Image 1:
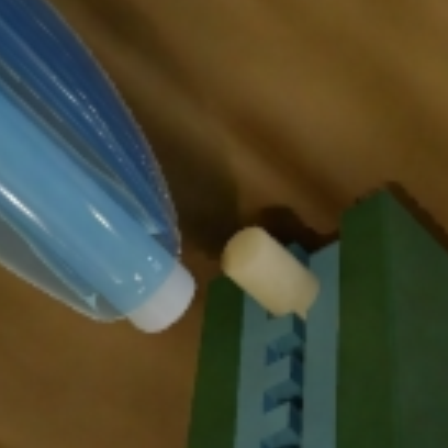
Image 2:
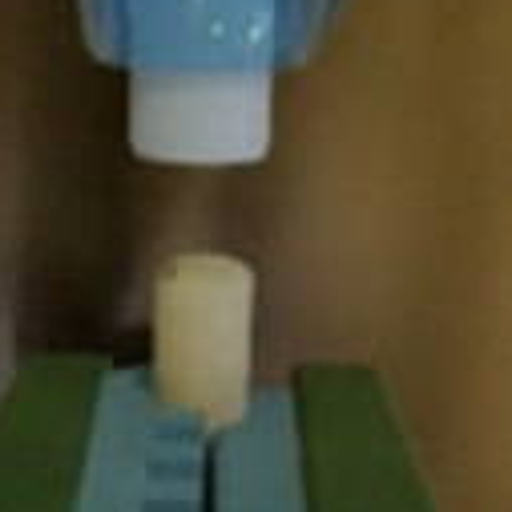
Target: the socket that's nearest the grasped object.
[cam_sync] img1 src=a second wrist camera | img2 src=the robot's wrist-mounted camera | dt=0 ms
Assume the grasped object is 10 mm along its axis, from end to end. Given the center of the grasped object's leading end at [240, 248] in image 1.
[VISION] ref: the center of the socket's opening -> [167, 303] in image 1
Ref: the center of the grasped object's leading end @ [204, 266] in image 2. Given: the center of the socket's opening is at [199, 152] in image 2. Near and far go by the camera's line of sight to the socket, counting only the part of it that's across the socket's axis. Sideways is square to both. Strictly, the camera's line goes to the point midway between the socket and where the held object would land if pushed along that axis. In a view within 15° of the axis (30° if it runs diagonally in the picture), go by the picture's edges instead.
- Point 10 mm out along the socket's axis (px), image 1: [274, 401]
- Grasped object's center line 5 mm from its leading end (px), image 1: [290, 291]
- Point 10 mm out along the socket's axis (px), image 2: [192, 459]
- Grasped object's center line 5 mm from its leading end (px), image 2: [199, 394]
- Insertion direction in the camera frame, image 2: [0.02, -0.94, -0.35]
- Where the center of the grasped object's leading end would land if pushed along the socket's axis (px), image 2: [208, 107]
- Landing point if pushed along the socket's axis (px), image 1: [181, 191]
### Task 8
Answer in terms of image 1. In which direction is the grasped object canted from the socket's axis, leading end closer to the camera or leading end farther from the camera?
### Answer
Closer
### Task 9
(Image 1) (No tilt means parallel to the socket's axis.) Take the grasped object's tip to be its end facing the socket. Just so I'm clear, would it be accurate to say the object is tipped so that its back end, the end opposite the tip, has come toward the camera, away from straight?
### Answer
No
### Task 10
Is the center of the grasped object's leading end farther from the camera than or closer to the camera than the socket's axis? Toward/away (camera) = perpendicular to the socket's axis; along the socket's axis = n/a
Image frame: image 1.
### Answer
Farther
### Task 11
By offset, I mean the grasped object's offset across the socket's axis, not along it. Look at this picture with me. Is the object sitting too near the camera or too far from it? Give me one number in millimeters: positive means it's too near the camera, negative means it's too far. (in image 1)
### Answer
-8 mm
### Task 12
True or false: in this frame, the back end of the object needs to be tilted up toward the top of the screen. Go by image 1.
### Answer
False
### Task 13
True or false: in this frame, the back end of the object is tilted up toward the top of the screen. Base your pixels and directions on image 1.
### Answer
True
